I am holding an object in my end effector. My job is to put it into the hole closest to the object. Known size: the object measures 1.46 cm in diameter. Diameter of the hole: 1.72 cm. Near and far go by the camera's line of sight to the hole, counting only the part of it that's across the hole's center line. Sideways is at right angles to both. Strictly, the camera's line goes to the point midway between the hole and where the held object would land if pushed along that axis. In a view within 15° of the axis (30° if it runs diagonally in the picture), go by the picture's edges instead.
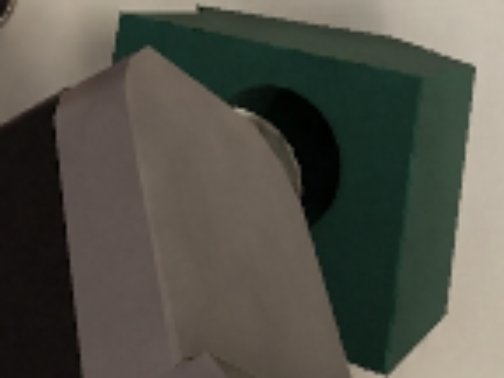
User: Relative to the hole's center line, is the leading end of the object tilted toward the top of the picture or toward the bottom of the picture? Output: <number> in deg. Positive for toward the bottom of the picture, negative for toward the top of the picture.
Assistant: -5

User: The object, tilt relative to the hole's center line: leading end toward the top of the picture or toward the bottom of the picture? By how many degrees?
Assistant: 5 degrees up

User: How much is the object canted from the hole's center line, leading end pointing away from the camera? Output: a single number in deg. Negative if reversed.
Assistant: 1

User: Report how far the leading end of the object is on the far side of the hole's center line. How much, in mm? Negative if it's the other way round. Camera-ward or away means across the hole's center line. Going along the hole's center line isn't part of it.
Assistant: -4.4

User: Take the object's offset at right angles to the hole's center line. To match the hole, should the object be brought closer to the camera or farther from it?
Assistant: Farther
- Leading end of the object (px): x=233, y=180
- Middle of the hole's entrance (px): x=270, y=159
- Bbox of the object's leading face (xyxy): [165, 104, 304, 256]
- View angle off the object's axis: 22 degrees
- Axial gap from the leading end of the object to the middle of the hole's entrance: 23.7 mm
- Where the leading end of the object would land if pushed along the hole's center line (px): x=306, y=155
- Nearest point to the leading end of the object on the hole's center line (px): x=192, y=184
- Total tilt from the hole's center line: 5 degrees
